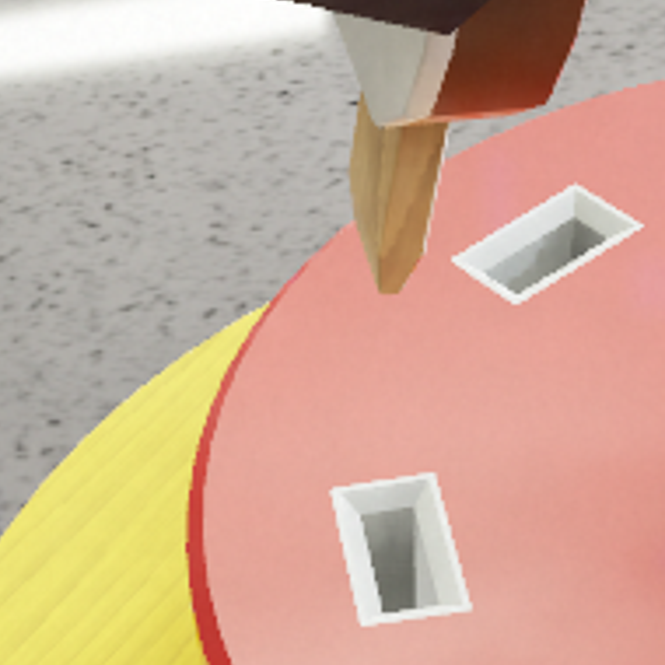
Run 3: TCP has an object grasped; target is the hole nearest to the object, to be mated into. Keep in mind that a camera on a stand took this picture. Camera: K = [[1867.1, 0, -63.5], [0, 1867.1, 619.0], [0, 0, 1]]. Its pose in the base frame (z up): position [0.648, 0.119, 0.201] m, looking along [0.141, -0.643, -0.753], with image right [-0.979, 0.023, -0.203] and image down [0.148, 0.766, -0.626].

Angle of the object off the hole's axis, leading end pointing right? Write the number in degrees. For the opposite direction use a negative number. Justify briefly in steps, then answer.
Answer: Leading end at (377, 259)
10 mm back along its center line: (399, 133)
If it were straight, that would be at (373, 134)
The difference has a component of 26.0 px right
At about 16.76 px/mm, that's 26.0 / 16.76 = 1.6 mm
Its top leans asin(1.6 / 10) = 9° that way, so its leading end points left
Final answer: -9

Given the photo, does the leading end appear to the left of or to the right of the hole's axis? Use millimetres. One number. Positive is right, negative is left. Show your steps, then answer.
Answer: Leading end at (377, 259), hole at (398, 547)
Gap along the axis ≈ 26.6 mm
Pushed straight in, it lands at (386, 528)
Its miss has a component of 11.9 px left
Scale that way ≈ 13.54 px/mm
Offset = 11.9 / 13.54 = 0.9 mm
Final answer: -0.9

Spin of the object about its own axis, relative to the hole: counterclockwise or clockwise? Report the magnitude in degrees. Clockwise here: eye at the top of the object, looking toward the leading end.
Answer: 3° counterclockwise

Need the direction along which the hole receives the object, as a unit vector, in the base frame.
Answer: [0.00, 0.00, -1.00]

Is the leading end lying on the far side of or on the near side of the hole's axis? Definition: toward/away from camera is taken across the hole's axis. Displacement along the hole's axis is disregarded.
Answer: Far side

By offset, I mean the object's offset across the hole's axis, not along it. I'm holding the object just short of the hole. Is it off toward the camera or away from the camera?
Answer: It's off away from the camera.

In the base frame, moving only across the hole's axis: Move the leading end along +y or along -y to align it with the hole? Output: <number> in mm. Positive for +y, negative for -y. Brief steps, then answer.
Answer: Move right ≈ 0.9 mm, along [-0.99, 0.15, 0.00]
Move to the far side ≈ -2.0 mm, along [-0.15, -0.99, 0.00]
y: 0.9 × 0.15 + -2.0 × -0.99 = 2.1 mm
Final answer: +2.1

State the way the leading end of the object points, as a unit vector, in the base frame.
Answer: [0.15, -0.02, -0.99]

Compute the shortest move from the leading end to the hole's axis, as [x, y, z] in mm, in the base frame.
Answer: [-0.6, 2.1, 0.0]
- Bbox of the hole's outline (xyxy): [346, 484, 453, 613]
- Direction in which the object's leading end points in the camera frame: [0.05, 0.62, 0.78]
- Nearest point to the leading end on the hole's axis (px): (391, 278)
